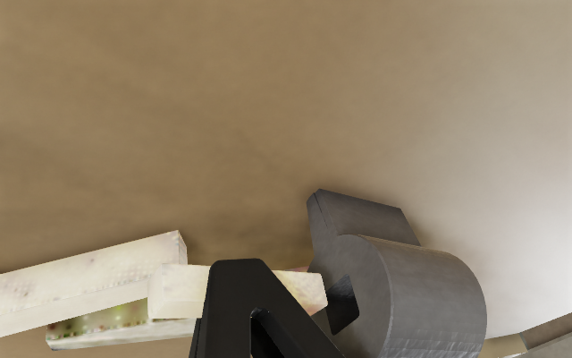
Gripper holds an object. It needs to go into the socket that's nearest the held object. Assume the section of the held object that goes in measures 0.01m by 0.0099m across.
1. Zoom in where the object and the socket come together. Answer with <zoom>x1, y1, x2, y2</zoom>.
<zoom>260, 208, 410, 358</zoom>
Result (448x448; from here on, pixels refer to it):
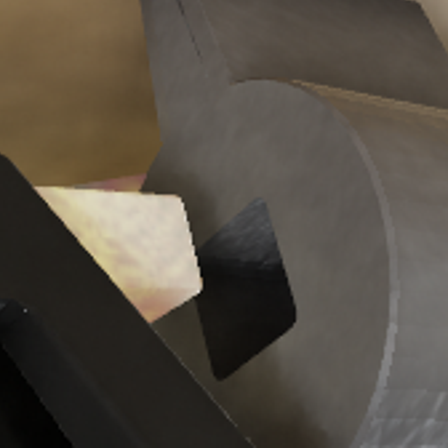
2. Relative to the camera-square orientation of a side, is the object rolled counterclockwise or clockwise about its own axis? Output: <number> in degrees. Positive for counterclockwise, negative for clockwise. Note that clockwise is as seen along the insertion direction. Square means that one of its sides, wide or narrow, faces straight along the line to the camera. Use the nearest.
24
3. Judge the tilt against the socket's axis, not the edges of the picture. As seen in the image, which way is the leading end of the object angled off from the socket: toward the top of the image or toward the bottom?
top
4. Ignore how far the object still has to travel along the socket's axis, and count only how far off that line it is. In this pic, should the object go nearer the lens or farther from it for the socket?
Nearer
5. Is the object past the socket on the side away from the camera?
Yes
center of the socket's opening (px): [239, 289]
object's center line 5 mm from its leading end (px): [127, 258]
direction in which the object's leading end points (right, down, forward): [0.86, 0.14, 0.49]
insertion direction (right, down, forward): [0.84, 0.21, 0.51]
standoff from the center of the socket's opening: 7 mm
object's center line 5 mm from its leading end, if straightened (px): [129, 255]
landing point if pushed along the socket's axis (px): [229, 266]
